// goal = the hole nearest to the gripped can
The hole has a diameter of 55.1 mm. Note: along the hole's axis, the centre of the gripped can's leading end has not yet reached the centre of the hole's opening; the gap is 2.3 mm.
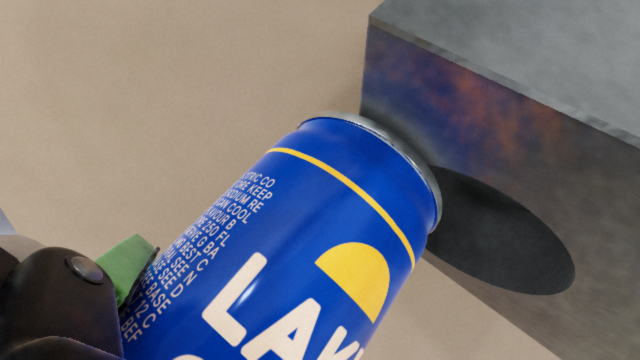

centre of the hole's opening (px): [456, 231]
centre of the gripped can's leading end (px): [365, 174]
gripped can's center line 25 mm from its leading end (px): [317, 233]
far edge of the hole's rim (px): [426, 249]
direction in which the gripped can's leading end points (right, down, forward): [0.60, -0.70, 0.38]
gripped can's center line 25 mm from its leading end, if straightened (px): [314, 233]
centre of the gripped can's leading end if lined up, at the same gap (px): [452, 237]
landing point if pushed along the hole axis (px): [369, 169]
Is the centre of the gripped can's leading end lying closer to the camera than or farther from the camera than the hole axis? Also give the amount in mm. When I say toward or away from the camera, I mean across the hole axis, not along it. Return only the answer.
0.6 mm closer
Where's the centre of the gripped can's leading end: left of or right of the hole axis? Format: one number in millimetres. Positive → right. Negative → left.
-31.8
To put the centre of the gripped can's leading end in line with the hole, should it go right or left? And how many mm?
31.8 mm right
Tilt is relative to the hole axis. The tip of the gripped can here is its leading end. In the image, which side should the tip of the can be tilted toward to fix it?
Right
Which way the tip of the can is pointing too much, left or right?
It points too much to the left.
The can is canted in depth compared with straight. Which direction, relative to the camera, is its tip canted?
Away from the camera
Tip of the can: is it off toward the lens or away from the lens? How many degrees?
Away from the lens, 4°
